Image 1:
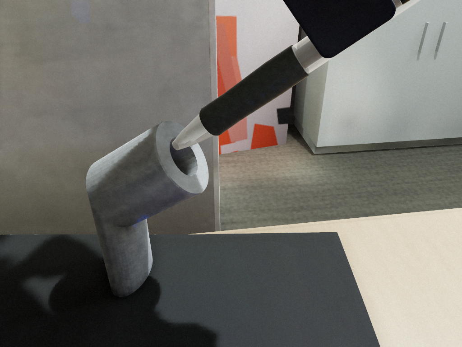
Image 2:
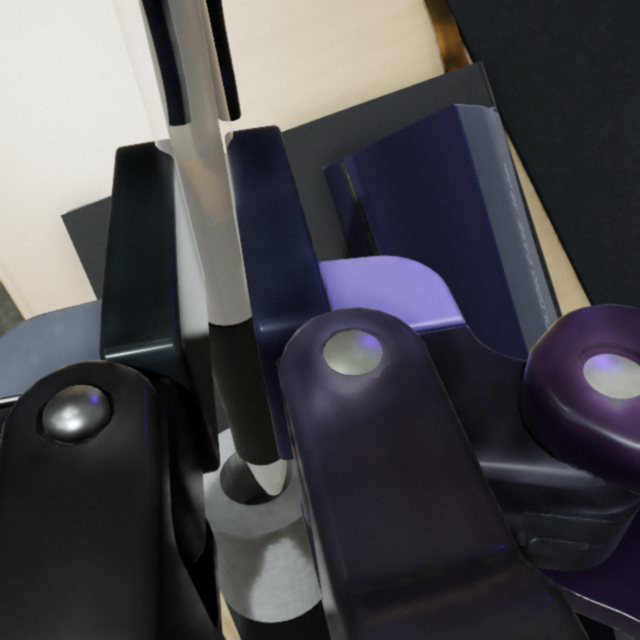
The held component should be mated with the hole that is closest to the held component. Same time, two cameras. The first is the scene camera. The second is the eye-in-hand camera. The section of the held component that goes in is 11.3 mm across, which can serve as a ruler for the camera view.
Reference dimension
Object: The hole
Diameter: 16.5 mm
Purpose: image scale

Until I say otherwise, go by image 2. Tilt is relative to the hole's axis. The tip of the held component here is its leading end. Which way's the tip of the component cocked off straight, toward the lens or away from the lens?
Away

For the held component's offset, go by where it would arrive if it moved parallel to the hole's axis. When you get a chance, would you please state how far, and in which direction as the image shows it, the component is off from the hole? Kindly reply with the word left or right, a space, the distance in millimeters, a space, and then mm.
right 3.2 mm

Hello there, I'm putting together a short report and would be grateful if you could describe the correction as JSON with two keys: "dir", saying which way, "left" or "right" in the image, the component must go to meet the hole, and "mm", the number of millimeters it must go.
{"dir": "left", "mm": 3.2}

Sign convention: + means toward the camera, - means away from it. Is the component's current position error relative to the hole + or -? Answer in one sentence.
The error is +.

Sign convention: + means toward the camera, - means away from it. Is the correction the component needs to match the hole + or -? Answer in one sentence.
The correction is -.
